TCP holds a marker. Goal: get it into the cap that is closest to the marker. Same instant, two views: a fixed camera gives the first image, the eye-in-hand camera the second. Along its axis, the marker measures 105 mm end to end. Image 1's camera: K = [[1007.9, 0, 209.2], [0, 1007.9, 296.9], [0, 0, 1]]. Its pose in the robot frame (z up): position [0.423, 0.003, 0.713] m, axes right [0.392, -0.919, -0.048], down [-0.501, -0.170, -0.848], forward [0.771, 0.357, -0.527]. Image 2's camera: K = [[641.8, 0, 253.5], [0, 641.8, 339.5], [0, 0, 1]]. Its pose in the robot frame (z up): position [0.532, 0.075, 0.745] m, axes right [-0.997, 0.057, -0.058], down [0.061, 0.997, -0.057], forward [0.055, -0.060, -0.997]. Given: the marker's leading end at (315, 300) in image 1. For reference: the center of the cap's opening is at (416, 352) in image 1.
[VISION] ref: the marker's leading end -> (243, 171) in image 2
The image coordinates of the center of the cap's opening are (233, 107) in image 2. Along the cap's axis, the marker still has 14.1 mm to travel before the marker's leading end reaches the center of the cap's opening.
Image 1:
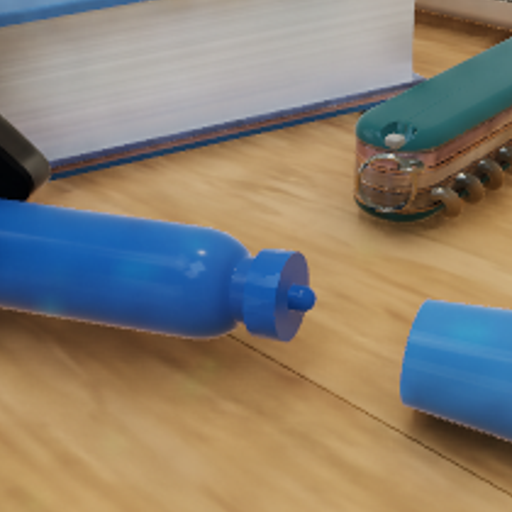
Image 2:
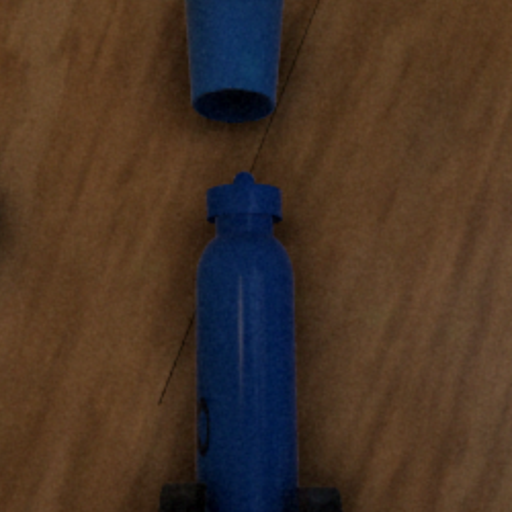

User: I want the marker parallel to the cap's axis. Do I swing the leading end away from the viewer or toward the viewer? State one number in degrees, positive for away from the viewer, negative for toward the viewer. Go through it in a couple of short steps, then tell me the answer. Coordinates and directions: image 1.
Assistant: Leading end at (315, 300)
50 mm back along its center line: (25, 256)
If it were straight, that would be at (24, 237)
The difference has a component of 4.8 px away from the viewer
At about 3.58 px/mm, that's 4.8 / 3.58 = 1.3 mm
Its back end leans asin(1.3 / 50) = 1° that way, so its leading end points toward the viewer
So: 1
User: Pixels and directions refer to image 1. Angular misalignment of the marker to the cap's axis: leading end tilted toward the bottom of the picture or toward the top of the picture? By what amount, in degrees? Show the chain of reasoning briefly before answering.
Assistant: Leading end at (315, 300)
50 mm back along its center line: (25, 256)
If it were straight, that would be at (24, 237)
The difference has a component of 18.9 px toward the bottom of the picture
At about 6.21 px/mm, that's 18.9 / 6.21 = 3.0 mm
Its back end leans asin(3.0 / 50) = 3° that way, so its leading end points toward the top of the picture
So: 3° up
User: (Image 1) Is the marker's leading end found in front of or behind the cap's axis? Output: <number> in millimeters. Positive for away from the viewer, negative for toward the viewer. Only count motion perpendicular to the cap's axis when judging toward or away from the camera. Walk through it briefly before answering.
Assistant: Image 1: leading end at (315, 300), cap at (416, 352)
Image 2: leading end at (243, 171), cap at (233, 107)
Let g be the gap along the axis, d the offset away from image 1's camera, and s the offset downward in image 1
s ≈ -4.0 mm
In image 1 it looks 15.0 mm out along the axis: 0.98 g - 0.21 d = 15.0
In image 2 it looks 1.8 mm across the axis (right is positive): -0.76 d + 0.65 s = 1.8
Solving: g = 14.1 mm, d = -5.8 mm
So: -5.8
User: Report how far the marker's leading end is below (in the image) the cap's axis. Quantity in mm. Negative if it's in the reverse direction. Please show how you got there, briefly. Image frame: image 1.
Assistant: Leading end at (315, 300), cap at (416, 352)
Gap along the axis ≈ 14.1 mm
Pushed straight in, it lands at (413, 322)
Its miss has a component of 29.1 px toward the top of the picture
Scale that way ≈ 7.28 px/mm
Offset = 29.1 / 7.28 = 4.0 mm
So: -4.0
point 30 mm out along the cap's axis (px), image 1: (223, 308)
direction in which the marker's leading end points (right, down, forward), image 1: [0.89, 0.14, -0.43]
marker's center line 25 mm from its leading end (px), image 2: (245, 317)
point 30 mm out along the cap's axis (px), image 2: (232, 269)
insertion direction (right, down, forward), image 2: [0.01, -1.00, 0.06]
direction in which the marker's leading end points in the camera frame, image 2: [-0.01, -1.00, -0.01]
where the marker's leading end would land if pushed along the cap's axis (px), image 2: (244, 90)
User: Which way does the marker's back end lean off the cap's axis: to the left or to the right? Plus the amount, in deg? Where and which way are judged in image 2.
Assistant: 1° right
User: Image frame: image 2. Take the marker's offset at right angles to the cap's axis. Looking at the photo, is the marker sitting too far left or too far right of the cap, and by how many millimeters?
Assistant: Too far right, 1.9 mm
